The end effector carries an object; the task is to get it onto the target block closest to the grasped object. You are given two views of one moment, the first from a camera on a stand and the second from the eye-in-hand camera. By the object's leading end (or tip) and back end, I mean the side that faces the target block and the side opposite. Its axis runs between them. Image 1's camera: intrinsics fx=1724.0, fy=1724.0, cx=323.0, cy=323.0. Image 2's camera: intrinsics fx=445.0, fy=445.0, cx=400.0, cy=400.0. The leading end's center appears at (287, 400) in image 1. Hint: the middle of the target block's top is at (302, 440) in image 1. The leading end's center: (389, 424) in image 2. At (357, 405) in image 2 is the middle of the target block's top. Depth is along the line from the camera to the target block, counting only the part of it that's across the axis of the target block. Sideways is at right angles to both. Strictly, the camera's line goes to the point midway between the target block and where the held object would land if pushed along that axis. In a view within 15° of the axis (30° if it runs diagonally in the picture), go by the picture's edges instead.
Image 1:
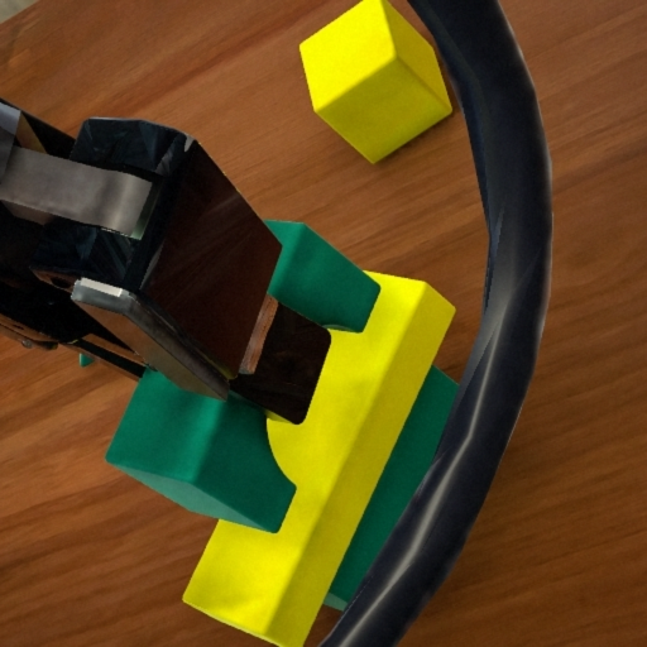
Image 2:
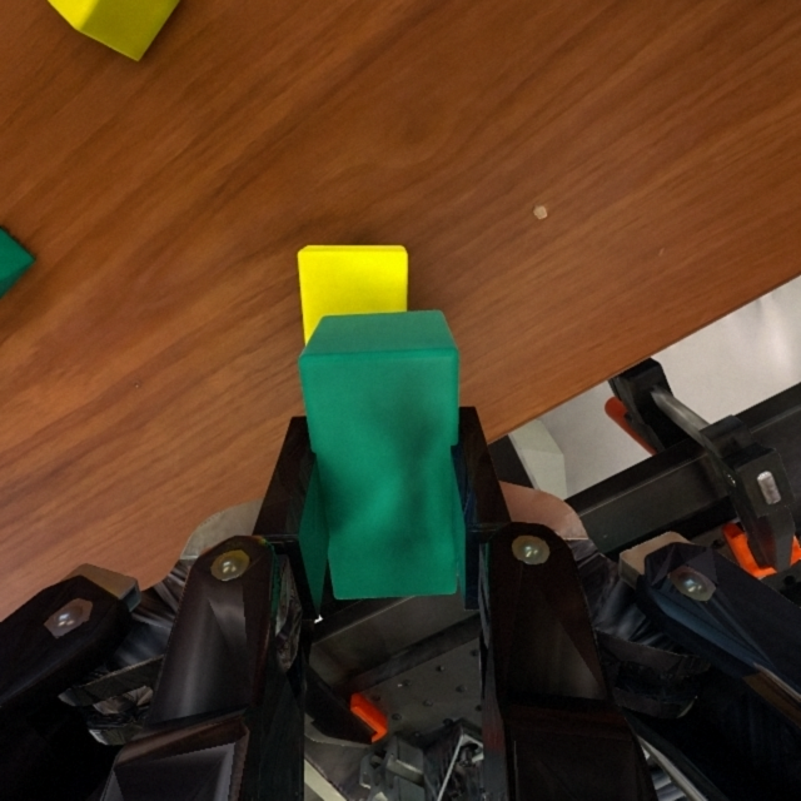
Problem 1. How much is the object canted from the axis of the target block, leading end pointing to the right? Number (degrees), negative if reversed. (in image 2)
0
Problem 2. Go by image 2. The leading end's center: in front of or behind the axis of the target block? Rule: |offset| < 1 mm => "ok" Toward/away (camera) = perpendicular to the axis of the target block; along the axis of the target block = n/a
in front
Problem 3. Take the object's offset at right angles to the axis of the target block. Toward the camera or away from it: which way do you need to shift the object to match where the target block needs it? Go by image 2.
Away
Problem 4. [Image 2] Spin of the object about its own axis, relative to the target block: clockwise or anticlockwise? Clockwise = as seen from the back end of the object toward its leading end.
anticlockwise
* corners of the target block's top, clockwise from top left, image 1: (338, 263), (427, 279), (262, 635), (177, 599)
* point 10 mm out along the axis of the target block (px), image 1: (276, 422)
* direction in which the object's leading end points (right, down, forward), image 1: [0.59, 0.45, 0.67]
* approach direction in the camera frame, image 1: [0.59, 0.45, 0.67]
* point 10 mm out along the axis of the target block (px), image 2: (355, 420)
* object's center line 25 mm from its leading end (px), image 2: (388, 479)
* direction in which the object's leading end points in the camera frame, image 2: [-0.02, -0.42, 0.91]
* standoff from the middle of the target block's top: 19 mm
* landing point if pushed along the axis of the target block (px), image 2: (389, 394)
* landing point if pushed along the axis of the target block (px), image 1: (337, 434)
